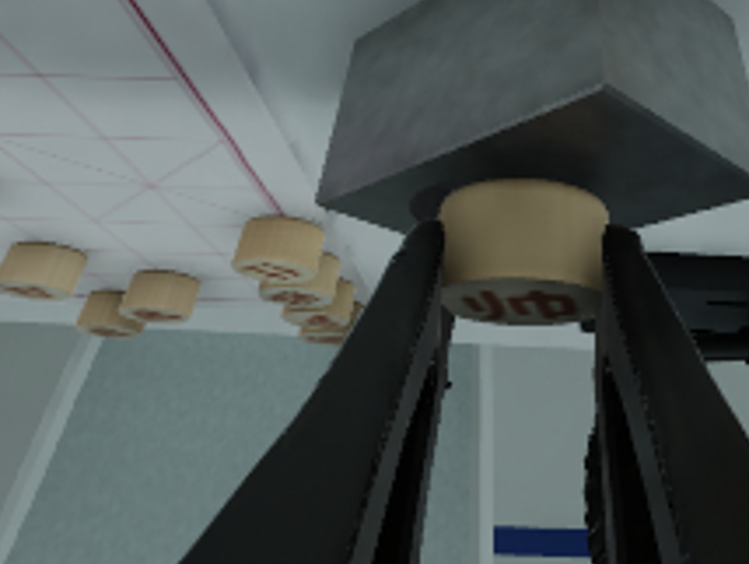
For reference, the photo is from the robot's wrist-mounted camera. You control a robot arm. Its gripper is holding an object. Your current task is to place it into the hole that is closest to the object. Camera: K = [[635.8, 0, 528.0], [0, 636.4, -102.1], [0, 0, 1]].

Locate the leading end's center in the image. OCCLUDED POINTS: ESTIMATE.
[524, 208]
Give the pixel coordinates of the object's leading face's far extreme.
[521, 236]
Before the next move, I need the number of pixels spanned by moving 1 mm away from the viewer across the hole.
2.2
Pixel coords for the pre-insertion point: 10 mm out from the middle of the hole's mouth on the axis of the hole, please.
[491, 279]
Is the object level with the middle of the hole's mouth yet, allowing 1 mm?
no
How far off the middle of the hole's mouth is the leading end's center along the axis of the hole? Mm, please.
4.0 mm
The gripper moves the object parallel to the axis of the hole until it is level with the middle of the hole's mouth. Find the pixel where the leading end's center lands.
[524, 180]
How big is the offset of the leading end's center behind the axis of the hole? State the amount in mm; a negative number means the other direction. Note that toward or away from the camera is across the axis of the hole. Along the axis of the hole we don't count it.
-13.7
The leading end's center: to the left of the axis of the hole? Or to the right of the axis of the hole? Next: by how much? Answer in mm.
right, 4.5 mm
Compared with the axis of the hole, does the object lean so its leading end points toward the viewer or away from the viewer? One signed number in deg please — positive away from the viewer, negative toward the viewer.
0
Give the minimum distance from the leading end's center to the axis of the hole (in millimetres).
14.4 mm
